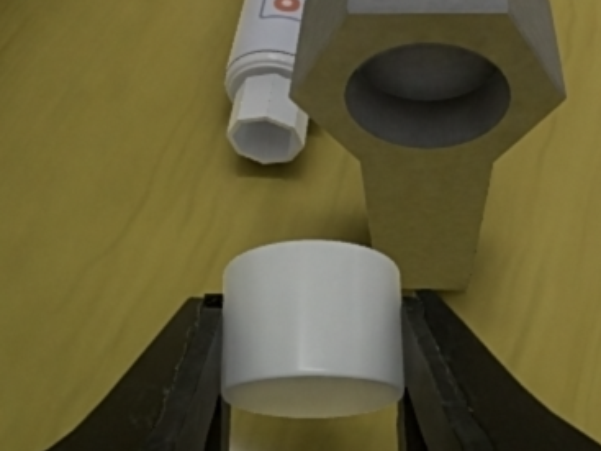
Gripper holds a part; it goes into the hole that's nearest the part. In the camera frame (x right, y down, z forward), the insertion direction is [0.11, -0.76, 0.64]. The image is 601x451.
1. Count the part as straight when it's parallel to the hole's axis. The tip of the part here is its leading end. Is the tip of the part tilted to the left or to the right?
The tip is tilted to the left.
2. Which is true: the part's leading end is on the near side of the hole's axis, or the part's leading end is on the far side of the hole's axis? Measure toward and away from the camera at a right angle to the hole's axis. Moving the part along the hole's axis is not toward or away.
far side
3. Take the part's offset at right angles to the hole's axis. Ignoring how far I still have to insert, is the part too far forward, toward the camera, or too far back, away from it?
It's too far back.
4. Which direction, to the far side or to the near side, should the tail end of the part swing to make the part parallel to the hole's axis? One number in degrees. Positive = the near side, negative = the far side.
0.4
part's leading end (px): (311, 278)
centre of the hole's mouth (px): (427, 100)
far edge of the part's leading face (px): (314, 309)
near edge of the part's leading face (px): (307, 238)
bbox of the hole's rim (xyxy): [344, 42, 510, 148]
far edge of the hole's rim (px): (420, 148)
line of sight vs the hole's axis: 51.0 deg
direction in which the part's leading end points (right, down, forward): [0.00, -0.76, 0.65]
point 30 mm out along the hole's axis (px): (424, 272)
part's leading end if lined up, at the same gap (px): (425, 267)
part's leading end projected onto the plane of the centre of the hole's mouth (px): (330, 117)
